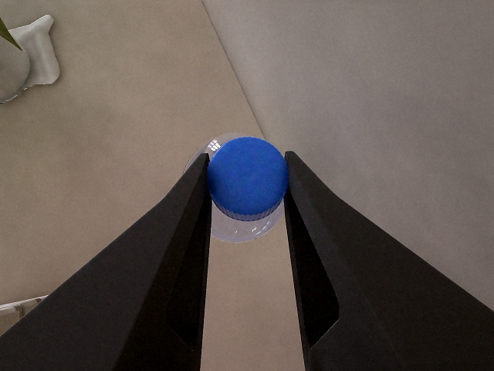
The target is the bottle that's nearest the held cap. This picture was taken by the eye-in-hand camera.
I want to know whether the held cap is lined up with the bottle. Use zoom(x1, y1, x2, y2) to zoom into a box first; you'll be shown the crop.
zoom(140, 110, 320, 290)
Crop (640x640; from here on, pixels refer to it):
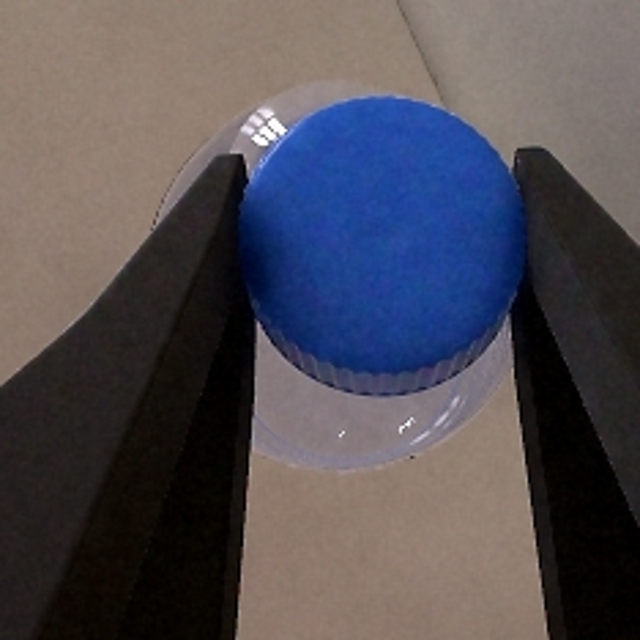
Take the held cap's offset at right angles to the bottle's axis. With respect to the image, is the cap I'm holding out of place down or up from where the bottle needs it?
down
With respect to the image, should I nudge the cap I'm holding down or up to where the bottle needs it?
up
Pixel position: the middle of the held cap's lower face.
(381, 262)
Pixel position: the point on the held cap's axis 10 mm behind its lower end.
(382, 235)
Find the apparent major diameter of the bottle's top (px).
217 px
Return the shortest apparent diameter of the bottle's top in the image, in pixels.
205 px
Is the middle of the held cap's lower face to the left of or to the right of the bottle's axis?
Right
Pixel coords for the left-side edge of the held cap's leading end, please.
(246, 262)
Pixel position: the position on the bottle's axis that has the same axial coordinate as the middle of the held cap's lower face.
(331, 165)
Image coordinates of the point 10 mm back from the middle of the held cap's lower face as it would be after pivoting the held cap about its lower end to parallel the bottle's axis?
(383, 240)
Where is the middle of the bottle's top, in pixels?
(332, 181)
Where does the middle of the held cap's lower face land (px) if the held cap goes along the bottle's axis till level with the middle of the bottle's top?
(380, 274)
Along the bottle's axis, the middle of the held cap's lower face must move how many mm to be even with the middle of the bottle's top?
6 mm
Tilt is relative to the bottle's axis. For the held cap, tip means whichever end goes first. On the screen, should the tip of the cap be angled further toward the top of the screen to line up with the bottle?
Yes
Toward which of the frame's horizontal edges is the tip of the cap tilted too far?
Toward the bottom edge
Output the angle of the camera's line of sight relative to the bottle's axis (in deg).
17°
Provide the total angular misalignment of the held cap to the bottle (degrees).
3°
